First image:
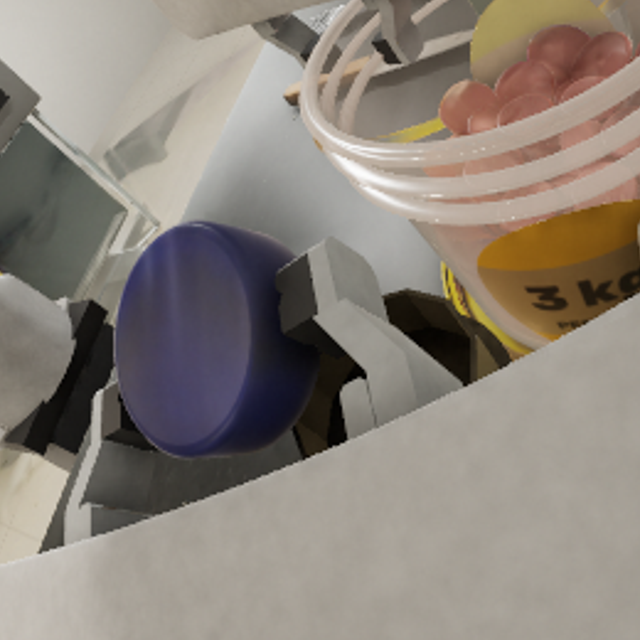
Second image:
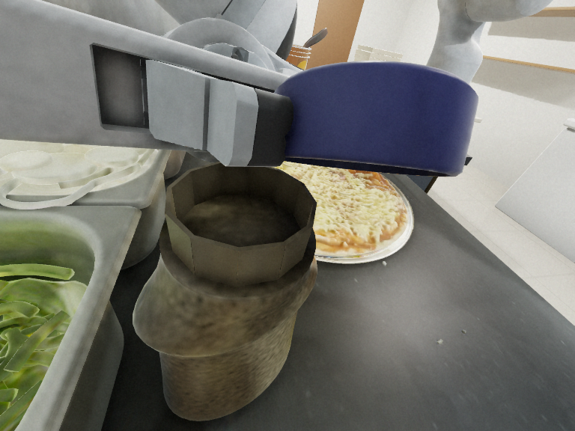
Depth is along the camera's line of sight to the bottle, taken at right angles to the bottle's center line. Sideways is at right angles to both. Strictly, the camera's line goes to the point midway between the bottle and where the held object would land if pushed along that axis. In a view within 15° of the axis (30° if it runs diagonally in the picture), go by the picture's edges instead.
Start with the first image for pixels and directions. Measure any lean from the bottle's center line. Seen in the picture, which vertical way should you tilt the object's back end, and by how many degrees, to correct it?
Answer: Up, 24.2°

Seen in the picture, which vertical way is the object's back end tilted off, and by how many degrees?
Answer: Down, 24.2°

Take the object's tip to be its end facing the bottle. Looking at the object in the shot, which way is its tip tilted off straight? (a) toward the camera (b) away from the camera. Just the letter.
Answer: b

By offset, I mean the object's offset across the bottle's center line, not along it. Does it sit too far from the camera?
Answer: Yes.

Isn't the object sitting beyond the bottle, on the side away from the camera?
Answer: Yes

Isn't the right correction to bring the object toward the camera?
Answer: Yes
